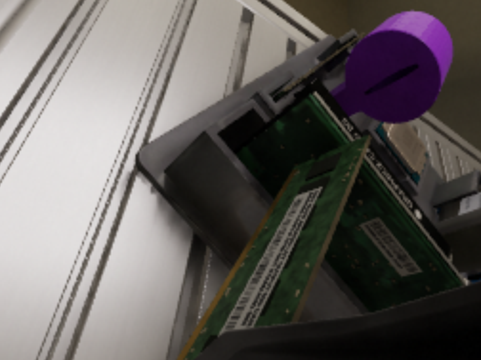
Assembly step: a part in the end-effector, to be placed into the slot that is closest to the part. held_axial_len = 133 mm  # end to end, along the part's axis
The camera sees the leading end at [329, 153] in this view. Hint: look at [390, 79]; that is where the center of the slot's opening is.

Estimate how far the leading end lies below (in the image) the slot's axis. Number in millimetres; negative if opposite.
-7
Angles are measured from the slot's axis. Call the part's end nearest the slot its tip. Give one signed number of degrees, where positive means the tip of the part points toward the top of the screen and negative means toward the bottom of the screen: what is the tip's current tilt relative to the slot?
6
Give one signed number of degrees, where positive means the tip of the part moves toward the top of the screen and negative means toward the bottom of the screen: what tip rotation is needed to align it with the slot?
-6
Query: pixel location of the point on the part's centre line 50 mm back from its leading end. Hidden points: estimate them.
[258, 290]
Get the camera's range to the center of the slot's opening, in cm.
19.5 cm
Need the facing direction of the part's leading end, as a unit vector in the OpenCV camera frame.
[0.36, -0.60, 0.71]
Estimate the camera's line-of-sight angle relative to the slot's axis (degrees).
23 degrees
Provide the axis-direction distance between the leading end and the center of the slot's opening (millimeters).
90 mm
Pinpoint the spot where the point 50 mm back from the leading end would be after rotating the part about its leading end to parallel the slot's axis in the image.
[240, 269]
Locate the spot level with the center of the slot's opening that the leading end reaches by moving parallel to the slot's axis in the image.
[396, 67]
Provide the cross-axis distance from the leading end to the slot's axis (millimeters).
8 mm
